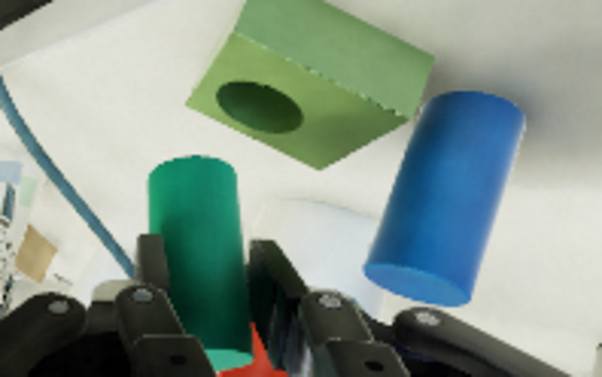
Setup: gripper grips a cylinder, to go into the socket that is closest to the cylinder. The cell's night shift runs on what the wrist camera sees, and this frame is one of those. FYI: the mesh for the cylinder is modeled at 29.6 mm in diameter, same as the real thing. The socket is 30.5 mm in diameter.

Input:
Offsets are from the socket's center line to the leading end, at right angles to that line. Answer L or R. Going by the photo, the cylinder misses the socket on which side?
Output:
L

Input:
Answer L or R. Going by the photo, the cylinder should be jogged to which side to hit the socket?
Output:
R

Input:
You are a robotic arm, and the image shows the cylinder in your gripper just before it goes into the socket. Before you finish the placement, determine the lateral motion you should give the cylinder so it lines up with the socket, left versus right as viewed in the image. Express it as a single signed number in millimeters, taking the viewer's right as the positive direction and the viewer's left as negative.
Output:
+10.9 mm

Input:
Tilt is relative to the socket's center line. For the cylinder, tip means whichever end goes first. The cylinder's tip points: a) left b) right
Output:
a

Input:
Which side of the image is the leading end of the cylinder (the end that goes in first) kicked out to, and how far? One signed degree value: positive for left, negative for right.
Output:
23.9°

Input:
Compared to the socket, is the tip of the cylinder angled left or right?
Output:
Left.

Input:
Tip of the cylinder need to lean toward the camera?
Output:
Yes
